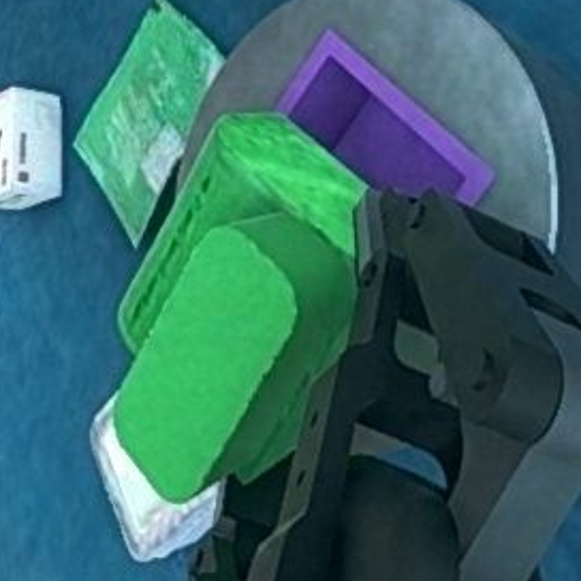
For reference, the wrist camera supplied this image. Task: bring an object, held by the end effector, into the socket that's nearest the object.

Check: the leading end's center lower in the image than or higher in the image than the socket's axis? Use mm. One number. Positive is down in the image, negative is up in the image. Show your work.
Leading end at [303, 263], socket at [333, 195]
Gap along the axis ≈ 16.7 mm
Pushed straight in, it lands at [337, 263]
Its miss has a component of 67.2 px down in the image
Scale that way ≈ 3.28 px/mm
Offset = 67.2 / 3.28 = 20.5 mm
Answer: 20.5
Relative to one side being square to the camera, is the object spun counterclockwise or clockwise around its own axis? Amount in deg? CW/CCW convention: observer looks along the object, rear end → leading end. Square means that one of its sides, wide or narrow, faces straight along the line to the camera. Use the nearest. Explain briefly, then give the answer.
Across its leading end, its midline runs from [232, 196] to [383, 339]
Square to the camera, that would run from [273, 158] to [336, 375]
So it's rolled about 36° counterclockwise
Answer: counterclockwise, 36°
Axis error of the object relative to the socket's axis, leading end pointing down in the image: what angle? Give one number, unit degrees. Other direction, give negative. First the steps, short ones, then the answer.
Leading end at [303, 263]
50 mm back along its center line: [180, 305]
If it were straight, that would be at [171, 263]
The difference has a component of 40.3 px down in the image
At about 4.48 px/mm, that's 40.3 / 4.48 = 9.0 mm
Its rear end leans asin(9.0 / 50) = 10° that way, so its leading end points up in the image
Answer: -10
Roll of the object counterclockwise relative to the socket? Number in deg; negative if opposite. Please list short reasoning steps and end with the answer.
Across its leading end, its midline runs from [232, 196] to [383, 339]
Matched to the socket, that would run from [234, 193] to [381, 342]
So it's rolled about 2° counterclockwise
Answer: 2
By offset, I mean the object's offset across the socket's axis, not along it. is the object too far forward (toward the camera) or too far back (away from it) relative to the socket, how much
too far forward, 3.2 mm
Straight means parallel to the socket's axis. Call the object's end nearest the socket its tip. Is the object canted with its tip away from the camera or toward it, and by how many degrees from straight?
Tip away from the camera, 4°
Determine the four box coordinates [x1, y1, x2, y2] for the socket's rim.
[224, 53, 467, 356]
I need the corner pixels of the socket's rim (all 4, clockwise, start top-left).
[329, 53], [467, 178], [338, 356], [224, 209]
